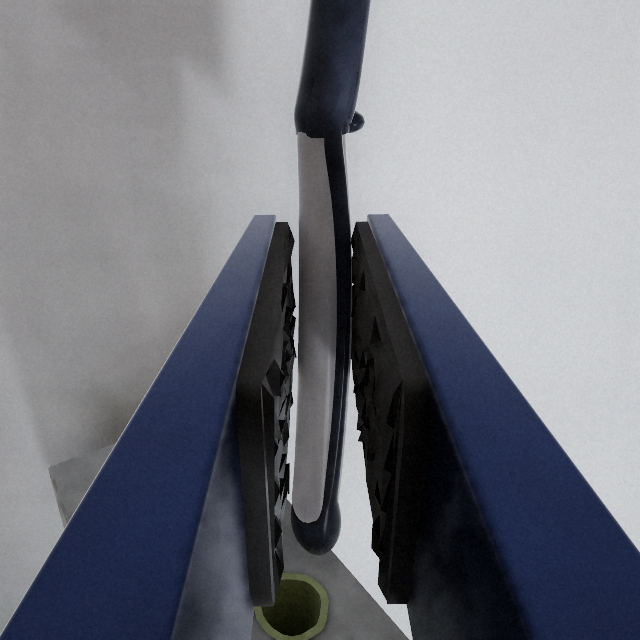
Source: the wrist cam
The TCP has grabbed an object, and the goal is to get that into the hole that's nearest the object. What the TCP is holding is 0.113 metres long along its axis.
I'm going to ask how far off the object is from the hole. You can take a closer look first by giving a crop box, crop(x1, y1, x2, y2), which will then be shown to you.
crop(120, 270, 490, 640)
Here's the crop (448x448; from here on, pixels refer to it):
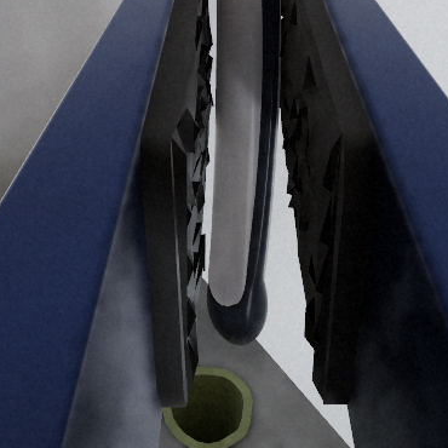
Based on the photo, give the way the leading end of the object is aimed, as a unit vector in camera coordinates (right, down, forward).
[-0.02, 0.90, 0.44]
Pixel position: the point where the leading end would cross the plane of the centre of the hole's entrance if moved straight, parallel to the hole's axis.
(236, 366)
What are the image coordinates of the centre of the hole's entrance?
(207, 406)
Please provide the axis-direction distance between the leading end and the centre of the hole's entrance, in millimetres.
10 mm
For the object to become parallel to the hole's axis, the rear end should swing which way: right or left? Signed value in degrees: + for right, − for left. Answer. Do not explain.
0
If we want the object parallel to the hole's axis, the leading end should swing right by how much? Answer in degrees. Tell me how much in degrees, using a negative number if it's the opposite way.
0
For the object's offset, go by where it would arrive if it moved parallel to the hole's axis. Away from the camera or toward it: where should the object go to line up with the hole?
Toward it
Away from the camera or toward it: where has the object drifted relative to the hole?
Away from it
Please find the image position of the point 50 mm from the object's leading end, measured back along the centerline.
(242, 66)
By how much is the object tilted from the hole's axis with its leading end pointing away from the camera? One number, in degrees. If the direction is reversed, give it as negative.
+1
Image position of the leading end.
(236, 326)
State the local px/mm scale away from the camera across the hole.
5.5
